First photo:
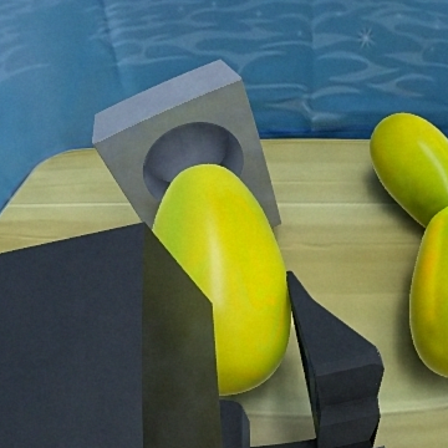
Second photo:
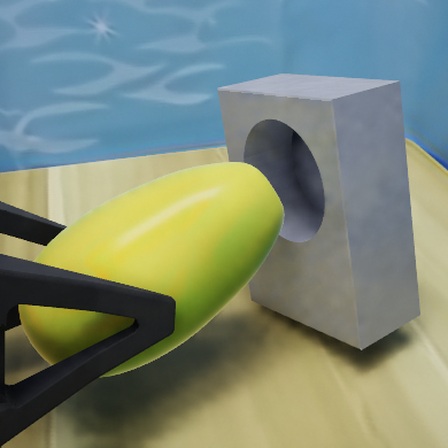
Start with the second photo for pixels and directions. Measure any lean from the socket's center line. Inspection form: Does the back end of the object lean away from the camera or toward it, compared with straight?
The back end leans 20° away from the camera.

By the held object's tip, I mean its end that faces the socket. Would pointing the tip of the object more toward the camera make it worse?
Yes

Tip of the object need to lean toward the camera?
No

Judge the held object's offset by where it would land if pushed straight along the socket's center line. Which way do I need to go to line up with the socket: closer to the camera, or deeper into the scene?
Deeper into the scene.

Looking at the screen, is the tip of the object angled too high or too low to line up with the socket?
Too high

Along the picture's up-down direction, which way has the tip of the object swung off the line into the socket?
Upward

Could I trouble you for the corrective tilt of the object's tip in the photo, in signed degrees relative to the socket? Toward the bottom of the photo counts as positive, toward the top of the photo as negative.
+14°

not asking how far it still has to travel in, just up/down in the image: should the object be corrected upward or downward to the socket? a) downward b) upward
b
